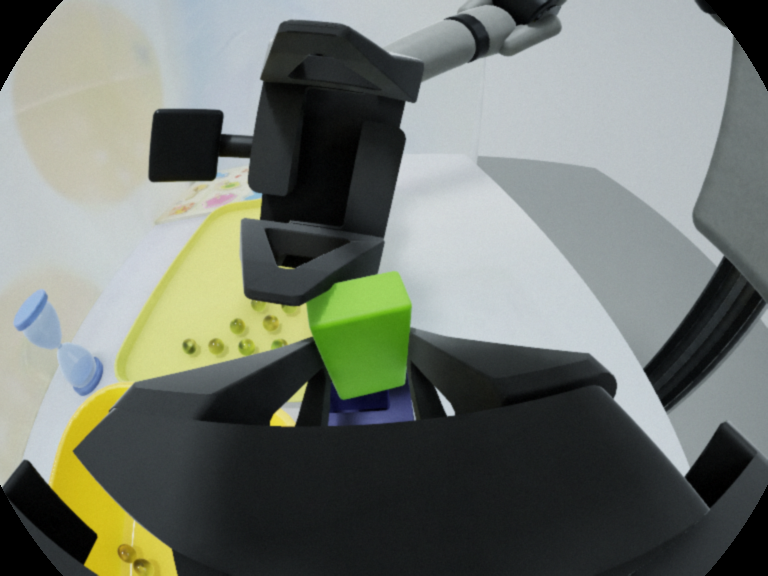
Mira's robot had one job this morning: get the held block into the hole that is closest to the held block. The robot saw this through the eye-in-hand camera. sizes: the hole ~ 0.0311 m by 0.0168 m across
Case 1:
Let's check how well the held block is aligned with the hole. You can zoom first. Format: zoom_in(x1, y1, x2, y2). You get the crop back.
zoom_in(280, 210, 510, 440)
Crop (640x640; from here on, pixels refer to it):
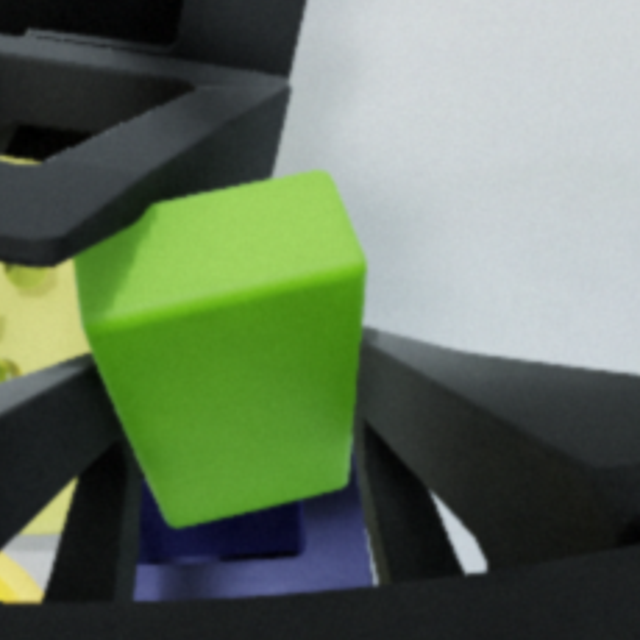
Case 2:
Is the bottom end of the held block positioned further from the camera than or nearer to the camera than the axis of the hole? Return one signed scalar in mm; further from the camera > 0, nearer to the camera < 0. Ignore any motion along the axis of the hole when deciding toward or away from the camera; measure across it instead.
2.2
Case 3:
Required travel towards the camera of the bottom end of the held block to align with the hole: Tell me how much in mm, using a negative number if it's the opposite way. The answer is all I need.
2.2
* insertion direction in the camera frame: [0.02, 0.74, 0.67]
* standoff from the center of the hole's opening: 9.5 mm
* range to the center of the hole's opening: 14.1 cm
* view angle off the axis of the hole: 28°
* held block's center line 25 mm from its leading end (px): (237, 397)
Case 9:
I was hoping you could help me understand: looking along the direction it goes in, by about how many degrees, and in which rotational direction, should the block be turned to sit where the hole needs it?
10° clockwise
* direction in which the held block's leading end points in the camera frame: [0.02, 0.65, 0.76]
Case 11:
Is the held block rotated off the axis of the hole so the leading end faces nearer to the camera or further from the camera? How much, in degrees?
7° further
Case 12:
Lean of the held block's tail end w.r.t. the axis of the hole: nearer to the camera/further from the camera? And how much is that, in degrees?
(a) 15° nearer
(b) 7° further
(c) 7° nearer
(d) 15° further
c
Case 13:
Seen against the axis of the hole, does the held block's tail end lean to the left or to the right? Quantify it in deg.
2° left
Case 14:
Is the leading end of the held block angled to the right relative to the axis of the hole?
yes
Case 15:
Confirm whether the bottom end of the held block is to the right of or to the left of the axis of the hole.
right
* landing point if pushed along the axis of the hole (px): (252, 499)
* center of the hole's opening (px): (209, 517)
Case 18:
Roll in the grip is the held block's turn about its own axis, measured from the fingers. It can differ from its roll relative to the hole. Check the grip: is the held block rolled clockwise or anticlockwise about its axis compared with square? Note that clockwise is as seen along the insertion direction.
anticlockwise
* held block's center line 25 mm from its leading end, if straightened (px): (239, 377)
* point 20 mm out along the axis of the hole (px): (196, 455)
